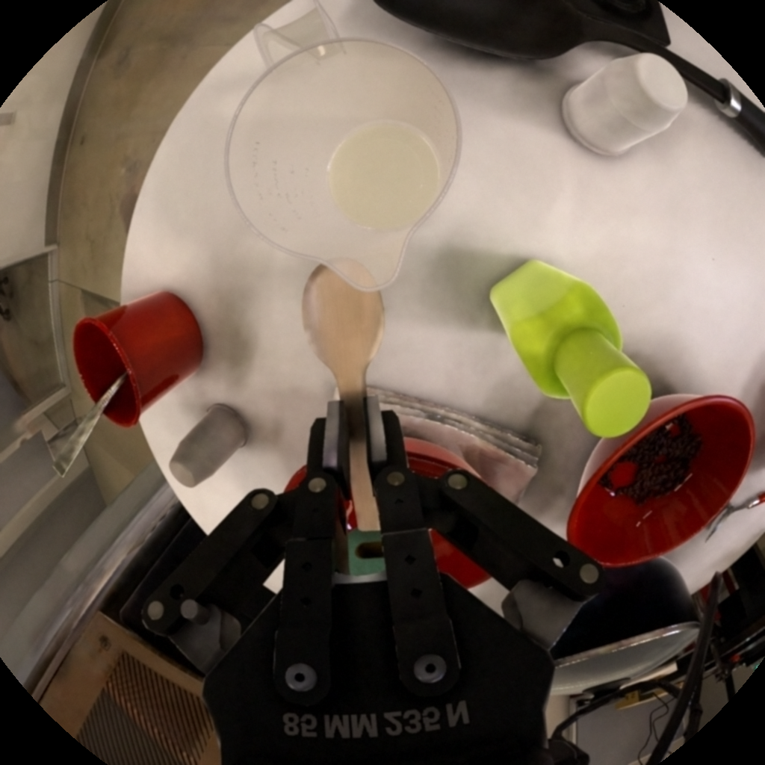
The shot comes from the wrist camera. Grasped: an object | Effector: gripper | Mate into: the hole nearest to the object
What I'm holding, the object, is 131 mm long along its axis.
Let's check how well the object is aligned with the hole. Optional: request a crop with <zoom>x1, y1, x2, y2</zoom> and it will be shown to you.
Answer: <zoom>300, 450, 460, 610</zoom>
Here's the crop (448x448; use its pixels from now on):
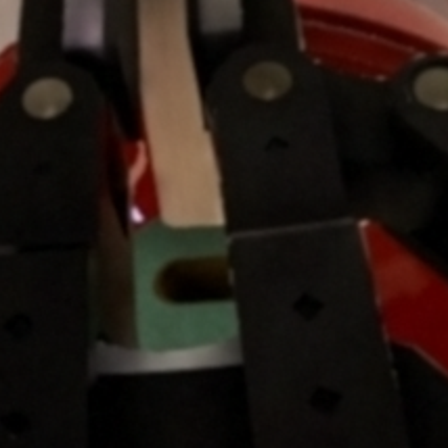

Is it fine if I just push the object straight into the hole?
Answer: No. Tilt the object's back end 6° left and 8° to the near side, pivoting on its leading end. Move the object 2.4 mm left and 2.0 mm to the far side. Then slide it straight in.

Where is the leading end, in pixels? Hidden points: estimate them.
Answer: (197, 220)

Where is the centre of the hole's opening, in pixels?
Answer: (204, 279)

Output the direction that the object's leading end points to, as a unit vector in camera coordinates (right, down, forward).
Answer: [0.09, 0.96, 0.28]

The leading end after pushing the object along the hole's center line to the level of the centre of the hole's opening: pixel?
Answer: (217, 283)

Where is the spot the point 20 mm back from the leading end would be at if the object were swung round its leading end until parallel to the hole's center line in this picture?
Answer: (176, 150)
